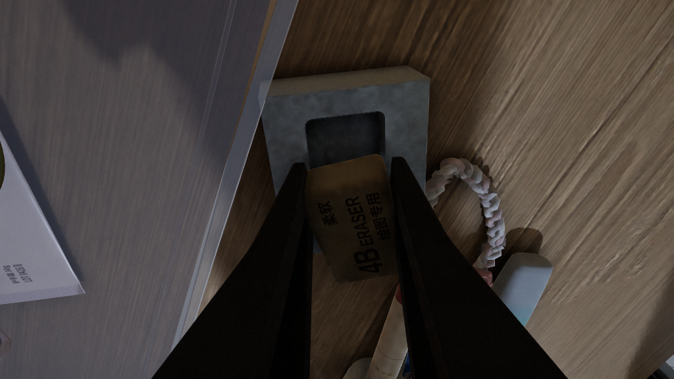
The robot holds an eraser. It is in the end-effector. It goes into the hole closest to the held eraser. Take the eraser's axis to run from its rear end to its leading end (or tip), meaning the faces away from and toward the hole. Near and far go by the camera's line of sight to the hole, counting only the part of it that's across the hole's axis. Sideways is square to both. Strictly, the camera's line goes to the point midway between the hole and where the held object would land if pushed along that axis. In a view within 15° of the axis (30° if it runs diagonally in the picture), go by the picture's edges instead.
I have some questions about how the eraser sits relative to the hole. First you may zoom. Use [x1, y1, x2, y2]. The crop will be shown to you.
[220, 60, 500, 340]
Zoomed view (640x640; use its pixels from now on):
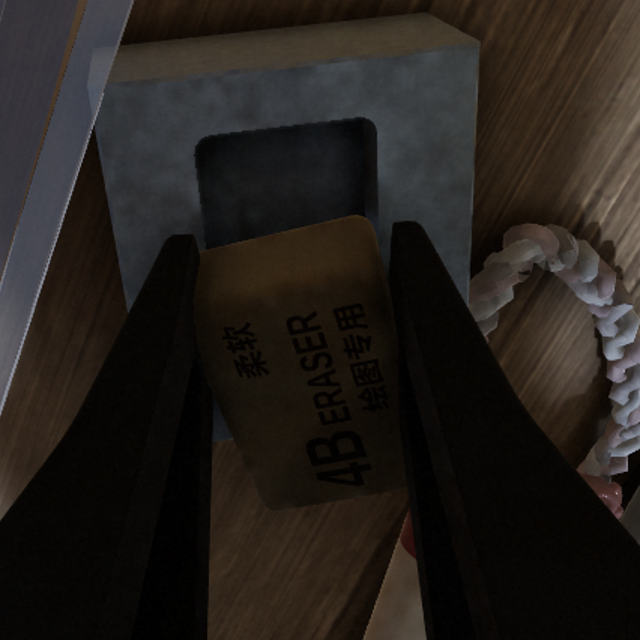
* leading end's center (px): (312, 340)
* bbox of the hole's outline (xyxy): [192, 115, 380, 378]
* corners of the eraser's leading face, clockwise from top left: (184, 250), (368, 206), (423, 418), (267, 448)
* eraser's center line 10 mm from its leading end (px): (314, 388)
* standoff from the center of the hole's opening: 12.0 mm
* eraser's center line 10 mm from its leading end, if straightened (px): (327, 379)
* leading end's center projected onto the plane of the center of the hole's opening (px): (297, 300)
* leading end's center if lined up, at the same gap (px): (309, 292)
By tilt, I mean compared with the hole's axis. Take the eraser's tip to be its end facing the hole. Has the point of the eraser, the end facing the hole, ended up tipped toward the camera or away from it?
Toward the camera
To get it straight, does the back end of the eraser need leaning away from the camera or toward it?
Toward the camera
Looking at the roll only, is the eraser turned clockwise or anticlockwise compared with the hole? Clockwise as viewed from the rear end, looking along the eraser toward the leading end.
anticlockwise
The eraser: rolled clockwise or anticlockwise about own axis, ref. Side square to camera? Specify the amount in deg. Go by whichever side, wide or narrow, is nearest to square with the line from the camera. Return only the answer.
anticlockwise, 13 degrees
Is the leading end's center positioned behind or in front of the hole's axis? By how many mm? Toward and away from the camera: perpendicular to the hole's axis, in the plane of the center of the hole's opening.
behind, 7.5 mm
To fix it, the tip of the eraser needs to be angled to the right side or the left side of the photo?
It needs to be angled to the left side.
